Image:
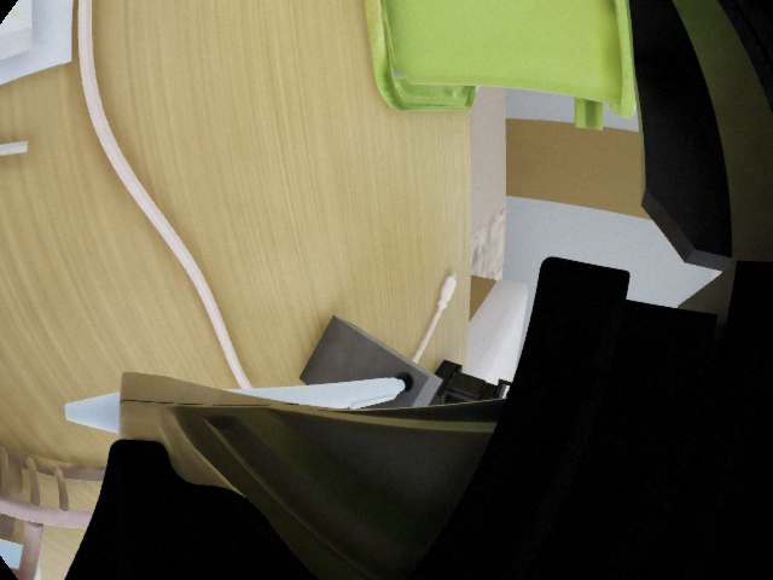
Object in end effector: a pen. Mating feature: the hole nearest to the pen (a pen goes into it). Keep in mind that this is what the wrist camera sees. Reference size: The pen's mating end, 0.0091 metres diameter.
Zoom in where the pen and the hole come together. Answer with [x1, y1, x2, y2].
[320, 330, 450, 460]
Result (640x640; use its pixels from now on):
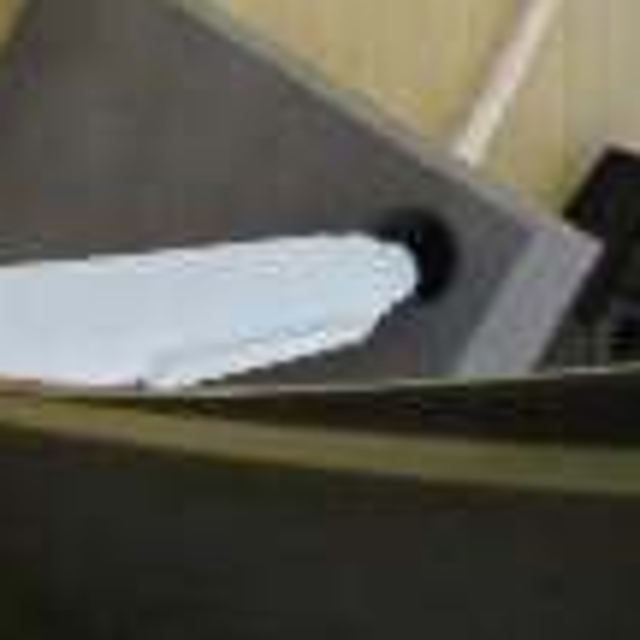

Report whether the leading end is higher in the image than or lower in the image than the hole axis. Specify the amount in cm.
lower, 0.2 cm

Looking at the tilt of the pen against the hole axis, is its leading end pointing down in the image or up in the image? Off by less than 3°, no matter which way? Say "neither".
up

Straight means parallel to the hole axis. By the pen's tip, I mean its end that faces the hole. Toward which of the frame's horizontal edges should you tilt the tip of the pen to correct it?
Toward the bottom edge

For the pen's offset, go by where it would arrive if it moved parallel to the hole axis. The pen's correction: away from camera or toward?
Toward the camera.

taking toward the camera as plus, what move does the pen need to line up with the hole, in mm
+1 mm

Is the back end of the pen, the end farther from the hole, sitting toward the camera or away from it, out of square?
Toward the camera

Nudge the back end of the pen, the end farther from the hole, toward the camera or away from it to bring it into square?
Away from it
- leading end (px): [389, 272]
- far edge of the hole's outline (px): [361, 250]
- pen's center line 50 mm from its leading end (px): [132, 316]
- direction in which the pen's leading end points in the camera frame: [0.44, 0.19, 0.88]
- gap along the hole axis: 0.2 cm
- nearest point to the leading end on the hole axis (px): [402, 255]
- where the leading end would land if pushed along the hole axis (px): [395, 273]
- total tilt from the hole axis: 7.4°
